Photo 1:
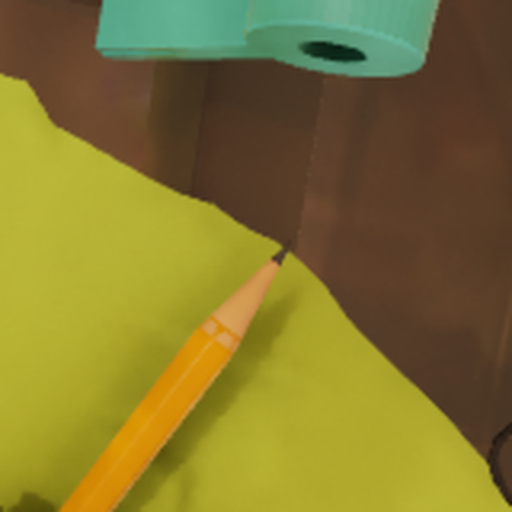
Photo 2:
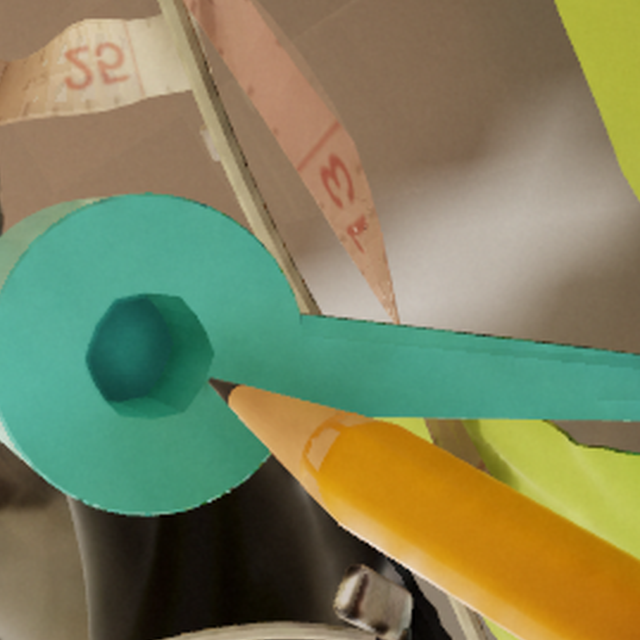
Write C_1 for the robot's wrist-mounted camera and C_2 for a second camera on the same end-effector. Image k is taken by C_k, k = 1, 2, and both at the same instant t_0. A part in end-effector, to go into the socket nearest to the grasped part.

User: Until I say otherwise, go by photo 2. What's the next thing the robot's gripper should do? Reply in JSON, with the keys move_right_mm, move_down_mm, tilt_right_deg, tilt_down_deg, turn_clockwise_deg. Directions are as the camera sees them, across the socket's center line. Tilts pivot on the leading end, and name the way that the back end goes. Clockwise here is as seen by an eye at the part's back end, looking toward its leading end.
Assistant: {"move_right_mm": 0.3, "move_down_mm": -0.3, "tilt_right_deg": -21, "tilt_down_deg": -15, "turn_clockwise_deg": 0}
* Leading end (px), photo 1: (291,241)
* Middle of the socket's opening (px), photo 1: (332,52)
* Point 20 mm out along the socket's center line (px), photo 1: (301,193)
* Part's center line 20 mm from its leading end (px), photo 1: (209,348)
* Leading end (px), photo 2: (210,380)
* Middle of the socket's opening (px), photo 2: (149,356)
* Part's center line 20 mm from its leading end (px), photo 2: (378,480)
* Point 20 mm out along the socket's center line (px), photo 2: (195,370)
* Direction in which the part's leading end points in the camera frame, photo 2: [-0.53, -0.37, 0.76]
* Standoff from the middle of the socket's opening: 27.1 mm
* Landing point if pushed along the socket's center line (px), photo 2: (146,359)
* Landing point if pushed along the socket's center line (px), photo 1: (332,51)

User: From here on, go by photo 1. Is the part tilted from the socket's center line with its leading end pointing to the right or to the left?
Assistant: Right

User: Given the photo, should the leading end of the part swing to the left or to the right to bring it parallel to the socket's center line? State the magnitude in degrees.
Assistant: 26° left
